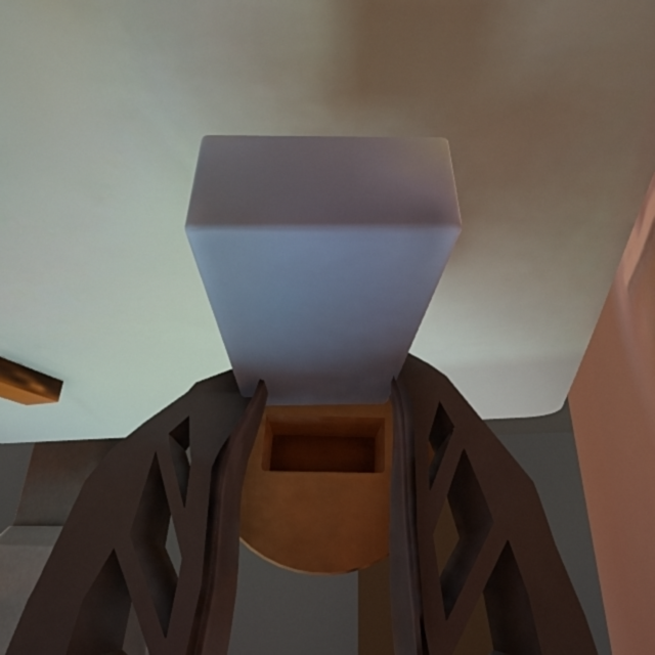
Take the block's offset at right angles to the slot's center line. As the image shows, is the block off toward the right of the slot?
No
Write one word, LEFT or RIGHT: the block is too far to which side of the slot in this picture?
LEFT
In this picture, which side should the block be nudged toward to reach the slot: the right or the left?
It should be nudged toward the right.
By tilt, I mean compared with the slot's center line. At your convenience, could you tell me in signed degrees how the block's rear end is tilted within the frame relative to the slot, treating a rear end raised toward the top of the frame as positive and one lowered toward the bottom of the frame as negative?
+4°
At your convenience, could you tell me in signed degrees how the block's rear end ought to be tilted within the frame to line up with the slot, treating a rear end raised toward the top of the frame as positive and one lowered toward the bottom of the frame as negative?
-4°
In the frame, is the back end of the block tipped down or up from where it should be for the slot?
up
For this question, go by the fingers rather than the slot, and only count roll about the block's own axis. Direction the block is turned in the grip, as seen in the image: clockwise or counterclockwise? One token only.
counterclockwise
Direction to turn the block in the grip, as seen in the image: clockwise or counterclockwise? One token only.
clockwise
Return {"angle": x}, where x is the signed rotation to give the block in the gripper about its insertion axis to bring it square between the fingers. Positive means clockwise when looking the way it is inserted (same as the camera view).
{"angle": 2}
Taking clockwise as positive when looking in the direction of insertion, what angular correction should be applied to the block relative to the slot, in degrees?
2°
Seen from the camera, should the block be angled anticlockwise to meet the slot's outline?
No
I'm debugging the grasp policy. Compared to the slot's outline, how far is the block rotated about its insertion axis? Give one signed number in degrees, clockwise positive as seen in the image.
-2°
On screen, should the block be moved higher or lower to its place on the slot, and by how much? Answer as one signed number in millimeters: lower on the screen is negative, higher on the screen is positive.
-8 mm
